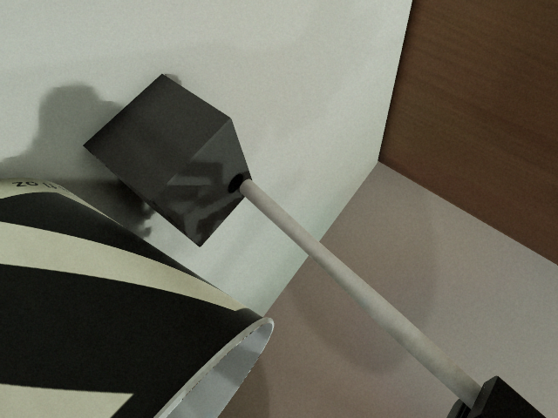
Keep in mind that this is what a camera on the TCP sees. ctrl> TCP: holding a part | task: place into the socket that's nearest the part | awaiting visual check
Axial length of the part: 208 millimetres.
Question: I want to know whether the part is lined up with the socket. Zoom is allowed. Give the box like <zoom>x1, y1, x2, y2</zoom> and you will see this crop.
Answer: <zoom>190, 140, 290, 240</zoom>
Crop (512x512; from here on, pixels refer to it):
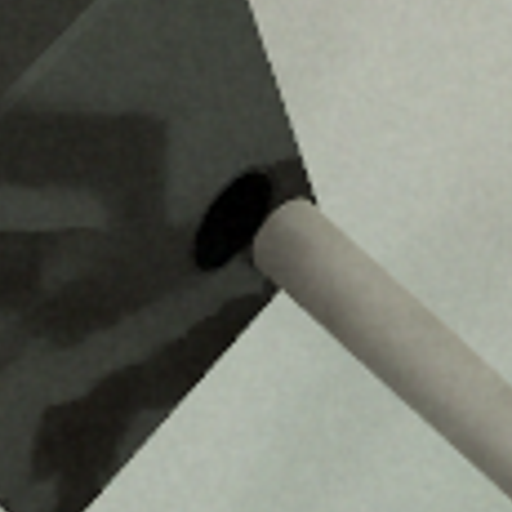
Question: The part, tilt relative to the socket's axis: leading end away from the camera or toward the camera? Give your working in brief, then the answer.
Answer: If it were straight, the part would be seen about 66° from end-on
It's seen about 59° from end-on
Its back end leans 66 - 59 = 7° toward the camera, so its leading end points away from the camera
Final answer: Away
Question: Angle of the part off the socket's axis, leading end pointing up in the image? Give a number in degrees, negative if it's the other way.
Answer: 6
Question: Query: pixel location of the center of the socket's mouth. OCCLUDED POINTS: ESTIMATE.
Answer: [232, 221]
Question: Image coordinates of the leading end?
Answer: [283, 234]
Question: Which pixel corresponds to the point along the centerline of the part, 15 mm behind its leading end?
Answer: [393, 335]
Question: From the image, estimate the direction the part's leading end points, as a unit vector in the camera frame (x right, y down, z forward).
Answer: [-0.67, -0.61, 0.42]
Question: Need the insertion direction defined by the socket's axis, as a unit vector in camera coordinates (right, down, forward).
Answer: [-0.78, -0.55, 0.30]
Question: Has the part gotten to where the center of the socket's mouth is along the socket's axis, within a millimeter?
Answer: No
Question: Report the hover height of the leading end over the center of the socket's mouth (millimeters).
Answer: 5.0
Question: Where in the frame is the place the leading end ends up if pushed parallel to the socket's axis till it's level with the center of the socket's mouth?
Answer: [242, 204]
